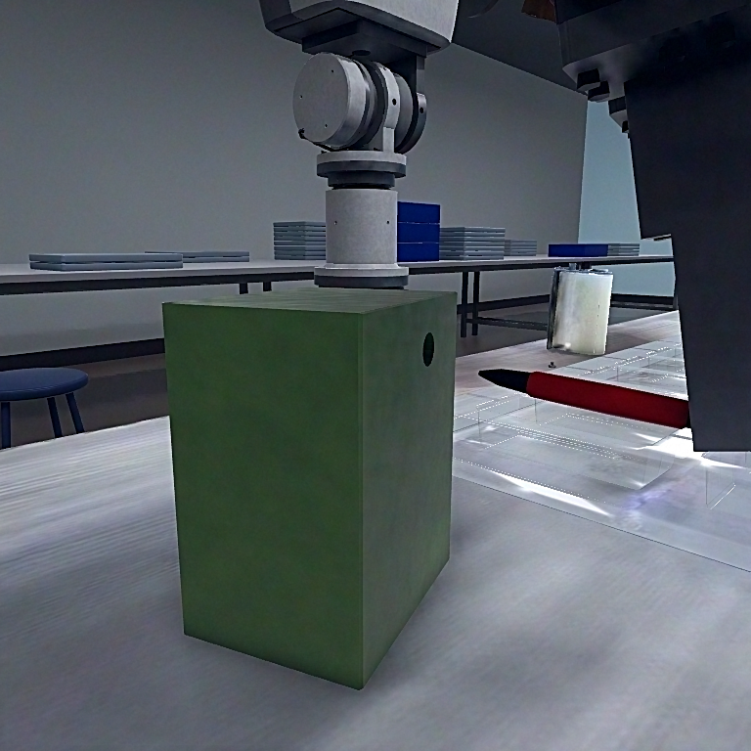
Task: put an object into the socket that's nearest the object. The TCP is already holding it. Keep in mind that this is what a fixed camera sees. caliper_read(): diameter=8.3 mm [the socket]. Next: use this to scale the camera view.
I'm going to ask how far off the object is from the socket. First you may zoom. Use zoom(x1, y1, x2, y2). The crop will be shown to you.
zoom(360, 190, 660, 490)
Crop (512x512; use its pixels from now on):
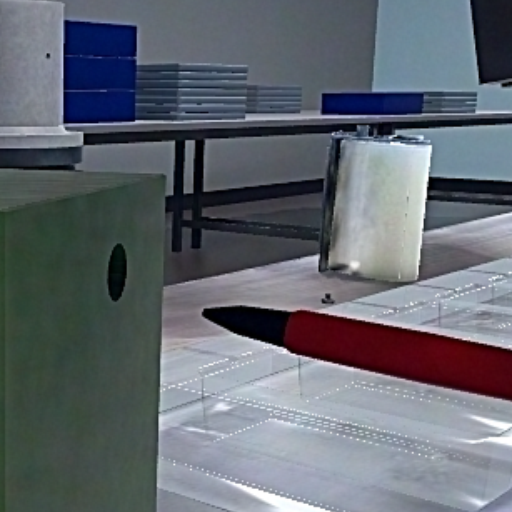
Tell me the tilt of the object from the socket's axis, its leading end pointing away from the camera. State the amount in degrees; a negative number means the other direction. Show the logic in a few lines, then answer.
If it were straight, the object would be seen about 76° from end-on
It's seen about 71° from end-on
Its rear end leans 76 - 71 = 5° toward the camera, so its leading end points away from the camera
So: 5
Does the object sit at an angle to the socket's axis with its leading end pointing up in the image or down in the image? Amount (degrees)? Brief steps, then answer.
Leading end at (203, 312)
30 mm back along its center line: (434, 359)
If it were straight, that would be at (440, 332)
The difference has a component of 26.7 px down in the image
At about 8.11 px/mm, that's 26.7 / 8.11 = 3.3 mm
Its rear end leans asin(3.3 / 30) = 6° that way, so its leading end points up in the image
So: 6° up
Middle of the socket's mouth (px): (117, 272)
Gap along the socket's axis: 13.1 mm
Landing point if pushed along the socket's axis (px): (112, 304)
